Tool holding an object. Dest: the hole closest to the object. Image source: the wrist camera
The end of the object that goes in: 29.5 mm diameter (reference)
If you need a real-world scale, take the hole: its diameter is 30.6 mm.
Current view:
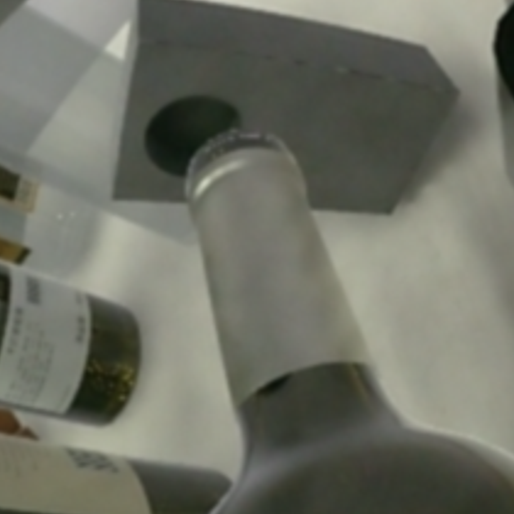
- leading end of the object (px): [238, 168]
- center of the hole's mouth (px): [194, 138]
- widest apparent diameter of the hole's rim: 102 px
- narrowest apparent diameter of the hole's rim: 80 px
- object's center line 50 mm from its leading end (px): [285, 327]
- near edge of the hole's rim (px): [185, 96]
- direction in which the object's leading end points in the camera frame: [-0.34, -0.76, 0.55]
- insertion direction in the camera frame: [-0.33, -0.76, 0.56]
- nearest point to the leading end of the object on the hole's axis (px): [205, 195]
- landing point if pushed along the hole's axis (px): [225, 113]

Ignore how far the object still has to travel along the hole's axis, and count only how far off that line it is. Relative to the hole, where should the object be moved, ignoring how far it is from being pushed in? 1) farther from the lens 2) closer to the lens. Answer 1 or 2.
1
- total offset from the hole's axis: 12.2 mm
